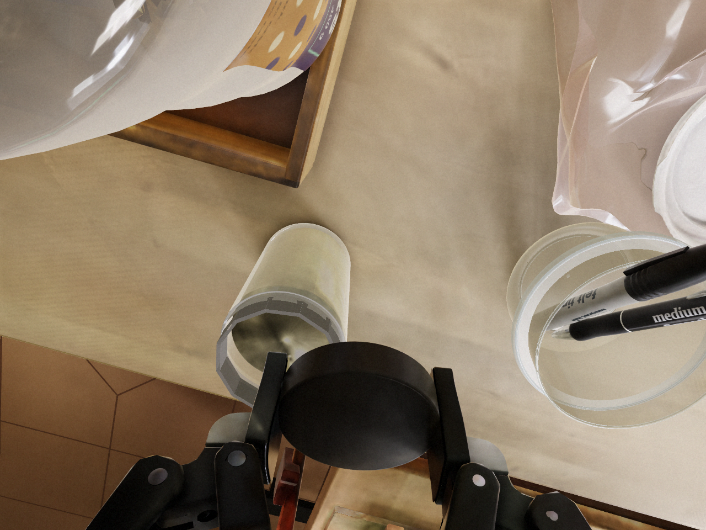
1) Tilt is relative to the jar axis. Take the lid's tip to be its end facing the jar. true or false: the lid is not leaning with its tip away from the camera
true

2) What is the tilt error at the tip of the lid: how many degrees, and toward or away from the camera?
12° toward the camera

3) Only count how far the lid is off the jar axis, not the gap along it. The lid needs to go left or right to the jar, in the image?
Left

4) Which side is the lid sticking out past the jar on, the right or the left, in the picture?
right

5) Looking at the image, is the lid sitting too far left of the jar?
No
